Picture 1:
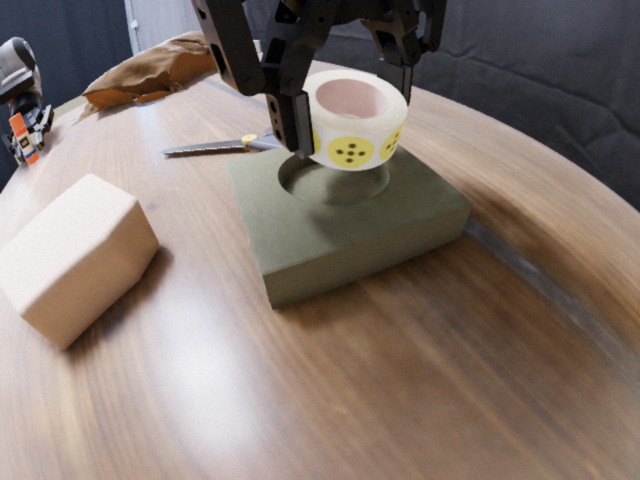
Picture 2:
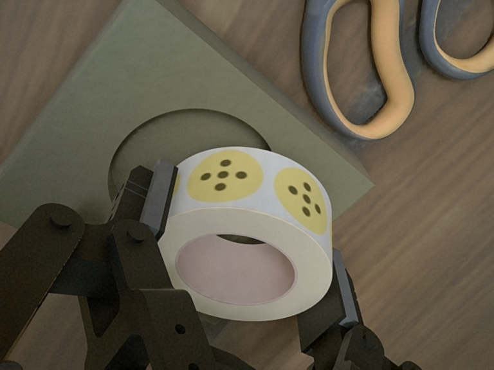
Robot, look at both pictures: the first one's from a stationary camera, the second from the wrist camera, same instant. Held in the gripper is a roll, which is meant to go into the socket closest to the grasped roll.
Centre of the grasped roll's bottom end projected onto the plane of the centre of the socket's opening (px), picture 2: [239, 184]
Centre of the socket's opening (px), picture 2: [195, 186]
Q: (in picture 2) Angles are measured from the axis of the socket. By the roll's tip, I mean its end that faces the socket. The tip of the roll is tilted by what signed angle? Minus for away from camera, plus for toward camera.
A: +9.6°
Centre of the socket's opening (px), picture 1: [333, 170]
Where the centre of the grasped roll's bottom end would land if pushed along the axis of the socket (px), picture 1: [345, 158]
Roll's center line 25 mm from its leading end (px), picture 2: [236, 266]
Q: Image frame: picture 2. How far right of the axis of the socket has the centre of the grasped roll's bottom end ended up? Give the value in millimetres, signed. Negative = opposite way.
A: 18
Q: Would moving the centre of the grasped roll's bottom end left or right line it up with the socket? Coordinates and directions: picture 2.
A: Left
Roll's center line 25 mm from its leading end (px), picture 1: [351, 100]
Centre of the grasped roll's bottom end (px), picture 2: [245, 211]
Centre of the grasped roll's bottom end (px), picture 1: [346, 132]
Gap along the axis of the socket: 18 mm
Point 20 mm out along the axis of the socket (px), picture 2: [197, 216]
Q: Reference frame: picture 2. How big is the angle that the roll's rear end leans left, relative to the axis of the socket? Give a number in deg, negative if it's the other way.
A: 15.6
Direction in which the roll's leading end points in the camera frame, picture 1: [-0.05, 0.45, 0.89]
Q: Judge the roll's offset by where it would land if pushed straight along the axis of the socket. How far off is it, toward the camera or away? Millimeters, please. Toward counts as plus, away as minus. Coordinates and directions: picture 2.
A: -3 mm
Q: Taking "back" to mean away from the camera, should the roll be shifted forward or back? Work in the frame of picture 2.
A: forward
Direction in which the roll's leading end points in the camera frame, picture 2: [0.12, -0.70, 0.71]
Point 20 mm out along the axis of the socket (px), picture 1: [333, 140]
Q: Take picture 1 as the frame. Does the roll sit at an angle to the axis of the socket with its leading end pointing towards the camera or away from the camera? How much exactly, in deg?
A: Away, 17.6 degrees
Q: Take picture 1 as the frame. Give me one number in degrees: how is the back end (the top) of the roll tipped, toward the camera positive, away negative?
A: +17.6°
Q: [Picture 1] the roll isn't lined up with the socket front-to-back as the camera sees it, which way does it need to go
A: forward, toward the camera
